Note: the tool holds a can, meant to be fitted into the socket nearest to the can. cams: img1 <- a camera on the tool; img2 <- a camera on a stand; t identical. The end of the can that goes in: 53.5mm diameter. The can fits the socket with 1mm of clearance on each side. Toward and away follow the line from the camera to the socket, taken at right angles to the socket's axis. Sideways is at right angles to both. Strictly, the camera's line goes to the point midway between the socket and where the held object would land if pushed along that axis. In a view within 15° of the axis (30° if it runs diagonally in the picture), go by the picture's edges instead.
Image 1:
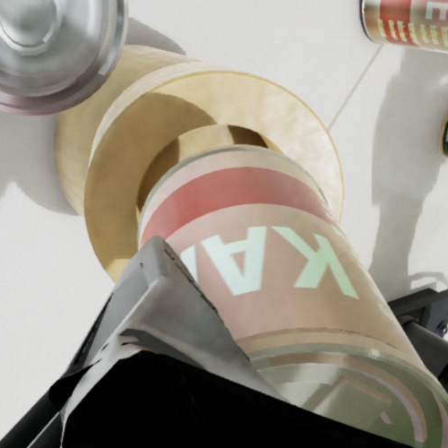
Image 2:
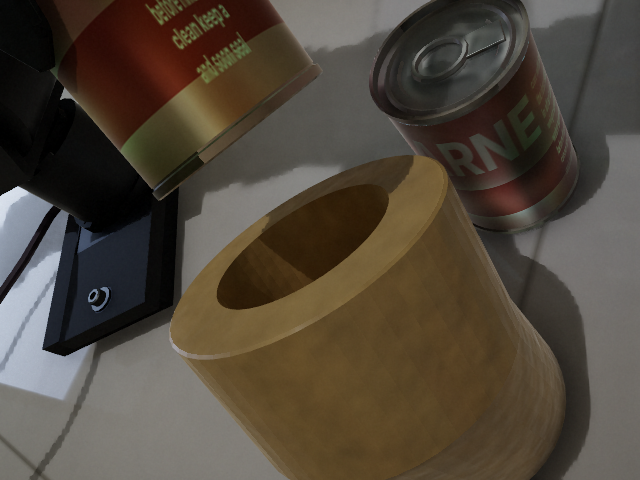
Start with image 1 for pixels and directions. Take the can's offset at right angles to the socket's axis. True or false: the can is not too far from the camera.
True

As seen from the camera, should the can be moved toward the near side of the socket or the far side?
far

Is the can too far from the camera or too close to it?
Too close to the camera, by 2.5 mm.

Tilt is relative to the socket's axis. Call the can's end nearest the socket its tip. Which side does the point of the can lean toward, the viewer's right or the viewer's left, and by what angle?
The viewer's right, 8°

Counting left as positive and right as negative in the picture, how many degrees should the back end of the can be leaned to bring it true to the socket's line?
-8°

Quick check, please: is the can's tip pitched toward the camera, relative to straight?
Yes

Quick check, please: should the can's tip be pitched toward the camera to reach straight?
No

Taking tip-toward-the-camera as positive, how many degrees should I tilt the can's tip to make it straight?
-3 degrees
